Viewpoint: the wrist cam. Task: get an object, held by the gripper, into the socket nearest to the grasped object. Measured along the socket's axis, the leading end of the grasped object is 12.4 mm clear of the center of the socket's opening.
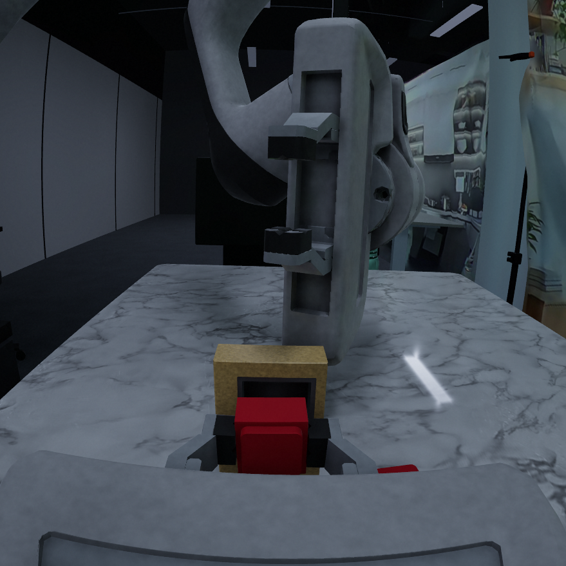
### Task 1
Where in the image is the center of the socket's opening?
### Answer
(276, 411)

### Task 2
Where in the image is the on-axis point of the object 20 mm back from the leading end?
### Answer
(271, 450)

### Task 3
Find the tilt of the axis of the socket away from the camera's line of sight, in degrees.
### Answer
32 degrees

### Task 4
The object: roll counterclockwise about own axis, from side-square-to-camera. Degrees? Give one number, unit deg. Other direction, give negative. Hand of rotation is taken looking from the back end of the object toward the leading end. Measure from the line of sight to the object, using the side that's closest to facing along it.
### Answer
0

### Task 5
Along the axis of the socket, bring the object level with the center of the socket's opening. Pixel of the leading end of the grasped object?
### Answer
(271, 410)

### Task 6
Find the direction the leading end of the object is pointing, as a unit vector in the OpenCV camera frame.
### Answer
[-0.07, -0.31, 0.95]

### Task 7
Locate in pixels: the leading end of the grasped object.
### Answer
(271, 424)

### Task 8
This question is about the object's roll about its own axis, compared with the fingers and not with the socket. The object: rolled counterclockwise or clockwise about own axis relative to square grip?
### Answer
counterclockwise

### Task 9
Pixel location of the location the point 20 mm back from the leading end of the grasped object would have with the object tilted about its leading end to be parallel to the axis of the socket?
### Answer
(271, 448)

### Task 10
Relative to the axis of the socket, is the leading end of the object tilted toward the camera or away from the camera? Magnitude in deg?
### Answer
toward, 4 degrees
